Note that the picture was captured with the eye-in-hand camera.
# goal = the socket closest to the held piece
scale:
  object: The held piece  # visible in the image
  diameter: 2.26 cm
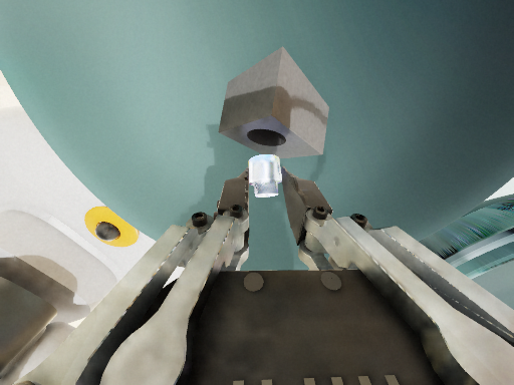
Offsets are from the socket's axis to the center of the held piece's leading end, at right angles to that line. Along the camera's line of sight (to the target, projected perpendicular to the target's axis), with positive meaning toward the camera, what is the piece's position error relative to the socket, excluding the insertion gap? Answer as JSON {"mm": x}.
{"mm": -3}
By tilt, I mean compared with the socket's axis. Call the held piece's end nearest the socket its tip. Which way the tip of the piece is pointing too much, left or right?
It points too much to the left.
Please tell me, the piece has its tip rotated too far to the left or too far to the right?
Too far to the left.
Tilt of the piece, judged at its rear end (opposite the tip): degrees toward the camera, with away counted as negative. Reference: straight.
6°
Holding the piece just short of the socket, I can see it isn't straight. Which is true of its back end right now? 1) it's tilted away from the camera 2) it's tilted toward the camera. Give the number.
2
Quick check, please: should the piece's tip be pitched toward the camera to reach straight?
Yes
